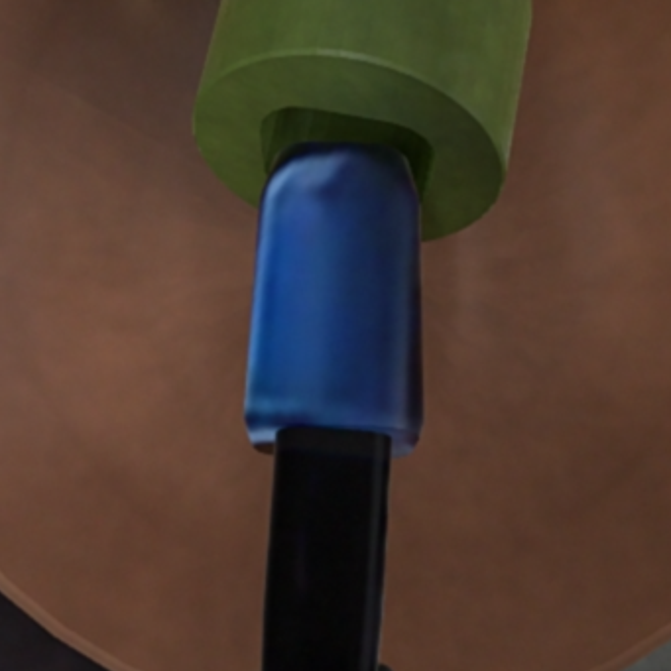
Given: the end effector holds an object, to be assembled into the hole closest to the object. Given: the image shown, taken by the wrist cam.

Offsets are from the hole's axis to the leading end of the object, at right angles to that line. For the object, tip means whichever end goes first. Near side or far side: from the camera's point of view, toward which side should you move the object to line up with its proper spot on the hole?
Far side

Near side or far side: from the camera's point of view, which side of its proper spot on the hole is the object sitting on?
Near side

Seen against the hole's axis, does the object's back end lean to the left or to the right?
right

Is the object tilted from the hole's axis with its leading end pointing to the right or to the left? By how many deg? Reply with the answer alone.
left, 10°

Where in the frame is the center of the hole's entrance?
(346, 166)

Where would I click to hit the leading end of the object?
(340, 169)

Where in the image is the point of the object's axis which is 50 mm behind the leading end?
(332, 489)

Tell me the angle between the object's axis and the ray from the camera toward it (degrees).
59°

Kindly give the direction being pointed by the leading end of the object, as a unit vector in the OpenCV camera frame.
[0.03, -0.98, 0.19]

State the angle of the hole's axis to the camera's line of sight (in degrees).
58°

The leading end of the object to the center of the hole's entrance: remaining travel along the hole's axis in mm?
5 mm

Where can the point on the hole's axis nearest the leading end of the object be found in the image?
(340, 192)

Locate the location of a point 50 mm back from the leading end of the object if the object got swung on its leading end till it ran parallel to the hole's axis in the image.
(273, 482)

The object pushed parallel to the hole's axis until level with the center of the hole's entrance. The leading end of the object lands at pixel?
(345, 142)
